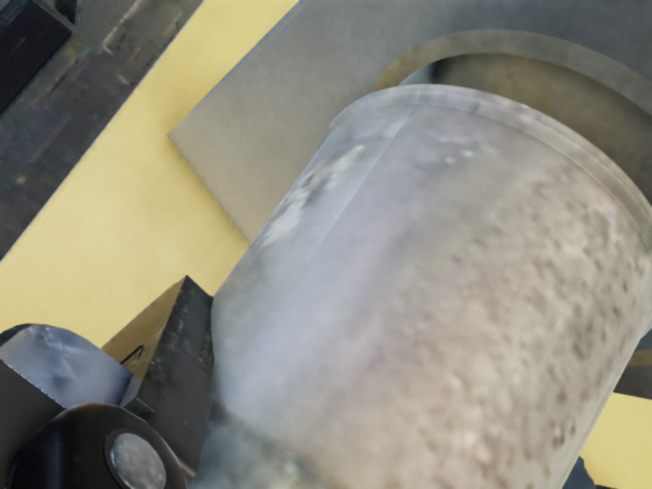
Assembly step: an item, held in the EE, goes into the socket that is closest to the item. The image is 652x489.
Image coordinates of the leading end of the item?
(466, 237)

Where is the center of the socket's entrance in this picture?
(512, 221)

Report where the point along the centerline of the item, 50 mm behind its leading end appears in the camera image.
(311, 479)

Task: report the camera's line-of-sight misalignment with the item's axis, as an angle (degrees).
54°

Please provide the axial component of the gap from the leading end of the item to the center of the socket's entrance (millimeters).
8.6 mm

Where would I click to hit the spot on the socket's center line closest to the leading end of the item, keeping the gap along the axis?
(487, 250)

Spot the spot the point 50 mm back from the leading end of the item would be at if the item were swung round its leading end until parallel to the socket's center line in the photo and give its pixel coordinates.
(274, 447)

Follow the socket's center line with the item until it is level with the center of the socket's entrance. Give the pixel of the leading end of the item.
(491, 209)

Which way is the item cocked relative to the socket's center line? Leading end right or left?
left

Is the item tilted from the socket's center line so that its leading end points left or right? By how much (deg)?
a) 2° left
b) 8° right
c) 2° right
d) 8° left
d

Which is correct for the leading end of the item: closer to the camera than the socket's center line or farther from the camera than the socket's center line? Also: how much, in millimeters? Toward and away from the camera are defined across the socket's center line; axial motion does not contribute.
farther, 1.1 mm

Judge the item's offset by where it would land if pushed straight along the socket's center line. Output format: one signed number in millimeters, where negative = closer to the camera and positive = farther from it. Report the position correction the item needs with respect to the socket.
-1.1
